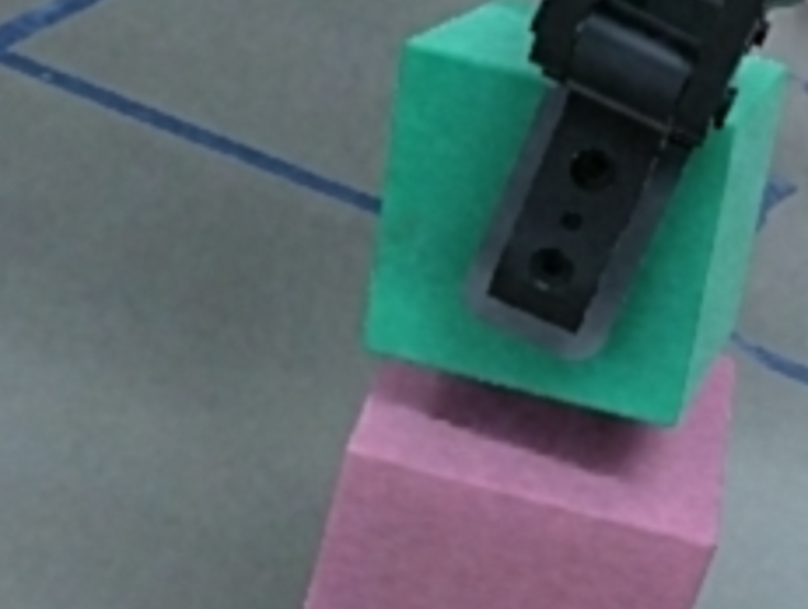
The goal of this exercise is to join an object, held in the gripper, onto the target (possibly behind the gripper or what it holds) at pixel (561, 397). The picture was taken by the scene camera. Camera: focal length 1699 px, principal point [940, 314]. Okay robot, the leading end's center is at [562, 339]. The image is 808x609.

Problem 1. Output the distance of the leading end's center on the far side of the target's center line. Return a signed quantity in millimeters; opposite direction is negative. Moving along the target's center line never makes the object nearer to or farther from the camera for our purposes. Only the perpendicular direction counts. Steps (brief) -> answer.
Leading end at [562, 339], target at [561, 397]
Gap along the axis ≈ 10.8 mm
Pushed straight on, it lands at [545, 391]
Its miss has a component of 1.4 px to the far side
Scale that way ≈ 3.29 px/mm
Offset = 1.4 / 3.29 = 0.4 mm
=> 0.4
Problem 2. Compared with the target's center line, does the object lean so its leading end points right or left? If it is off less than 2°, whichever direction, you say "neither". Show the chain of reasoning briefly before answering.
Leading end at [562, 339]
10 mm back along its center line: [572, 284]
If it were straight, that would be at [578, 289]
The difference has a component of 7.7 px left
At about 6.21 px/mm, that's 7.7 / 6.21 = 1.2 mm
Its tail end leans asin(1.2 / 10) = 7° that way, so its leading end points right
=> Right
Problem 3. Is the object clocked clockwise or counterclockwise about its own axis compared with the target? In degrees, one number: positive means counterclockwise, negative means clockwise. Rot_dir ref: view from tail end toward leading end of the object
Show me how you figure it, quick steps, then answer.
Across its leading end, its midline runs from [417, 302] to [707, 375]
Matched to the target, that would run from [409, 312] to [710, 365]
So it's rolled about 11° clockwise
=> -11
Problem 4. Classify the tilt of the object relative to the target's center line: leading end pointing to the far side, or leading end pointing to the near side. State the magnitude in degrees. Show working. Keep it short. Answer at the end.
Leading end at [562, 339]
10 mm back along its center line: [572, 284]
If it were straight, that would be at [578, 289]
The difference has a component of 4.7 px to the far side
At about 3.06 px/mm, that's 4.7 / 3.06 = 1.5 mm
Its tail end leans asin(1.5 / 10) = 9° that way, so its leading end points to the near side
=> 9° to the near side
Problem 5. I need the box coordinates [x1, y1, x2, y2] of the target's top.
[343, 265, 737, 546]
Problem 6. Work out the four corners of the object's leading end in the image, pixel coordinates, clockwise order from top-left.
[360, 351], [466, 260], [735, 328], [675, 431]
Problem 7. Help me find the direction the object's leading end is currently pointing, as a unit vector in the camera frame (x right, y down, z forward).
[-0.23, 0.91, 0.33]
